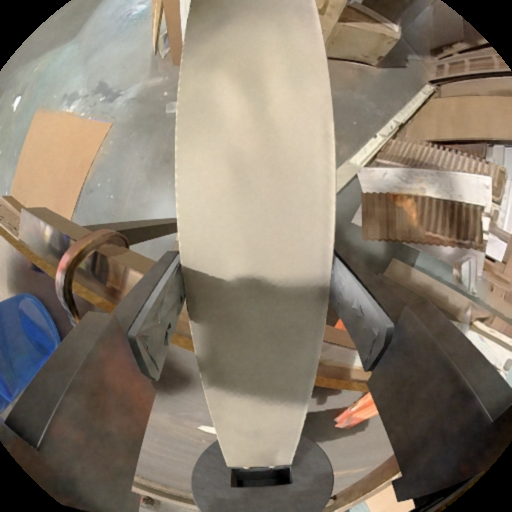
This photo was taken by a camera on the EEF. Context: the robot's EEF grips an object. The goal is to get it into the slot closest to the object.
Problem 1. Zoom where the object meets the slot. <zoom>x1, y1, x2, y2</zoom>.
<zoom>100, 222, 390, 512</zoom>
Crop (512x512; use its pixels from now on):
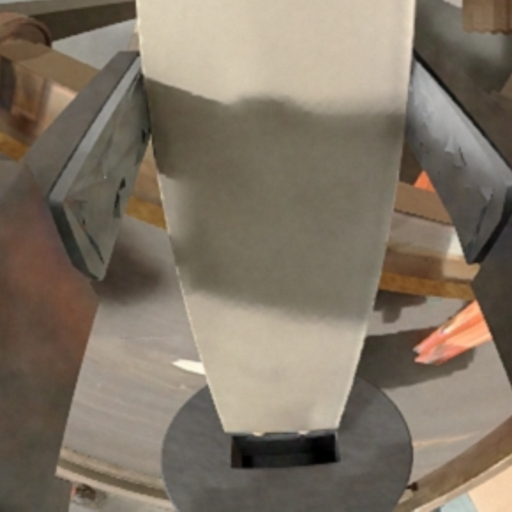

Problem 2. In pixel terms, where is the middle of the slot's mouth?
(284, 450)

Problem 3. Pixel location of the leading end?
(281, 427)

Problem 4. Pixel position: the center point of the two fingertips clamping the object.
(277, 87)

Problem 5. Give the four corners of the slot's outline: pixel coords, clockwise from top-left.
(231, 435), (335, 429), (340, 461), (230, 468)

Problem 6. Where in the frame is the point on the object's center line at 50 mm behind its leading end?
(280, 384)

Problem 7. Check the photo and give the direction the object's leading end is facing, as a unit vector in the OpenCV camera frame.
[0.01, 0.96, 0.26]

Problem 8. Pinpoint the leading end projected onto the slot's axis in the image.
(280, 437)

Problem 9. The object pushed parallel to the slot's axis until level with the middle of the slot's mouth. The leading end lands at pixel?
(284, 442)

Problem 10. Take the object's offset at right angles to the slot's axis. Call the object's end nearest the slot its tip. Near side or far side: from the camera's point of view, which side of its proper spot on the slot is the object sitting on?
Far side

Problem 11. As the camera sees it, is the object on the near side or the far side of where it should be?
the far side

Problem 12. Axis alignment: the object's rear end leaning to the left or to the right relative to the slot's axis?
right

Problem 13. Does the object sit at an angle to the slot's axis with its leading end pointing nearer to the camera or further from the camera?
further

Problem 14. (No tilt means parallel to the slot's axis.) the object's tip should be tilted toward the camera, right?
yes
